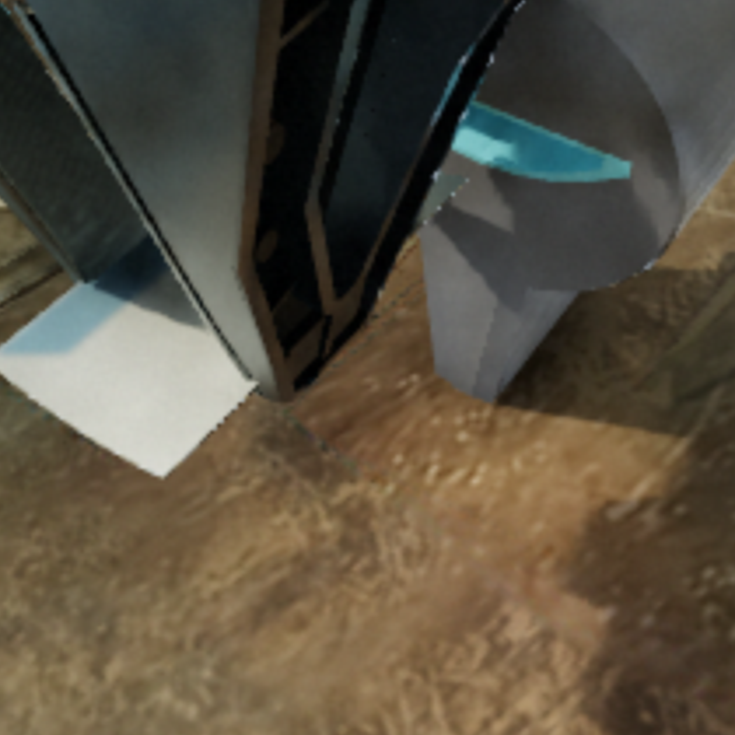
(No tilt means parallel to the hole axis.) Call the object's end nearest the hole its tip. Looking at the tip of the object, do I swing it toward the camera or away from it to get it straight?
Toward
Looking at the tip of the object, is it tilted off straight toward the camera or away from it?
Away
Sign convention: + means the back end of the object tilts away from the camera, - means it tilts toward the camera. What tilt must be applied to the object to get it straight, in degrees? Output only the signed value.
+5
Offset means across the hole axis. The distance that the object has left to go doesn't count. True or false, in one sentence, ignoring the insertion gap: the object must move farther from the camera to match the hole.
False, it must not move farther from the camera.
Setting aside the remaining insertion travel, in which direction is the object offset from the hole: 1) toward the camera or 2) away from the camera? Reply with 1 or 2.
2
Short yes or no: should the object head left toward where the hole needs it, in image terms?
No
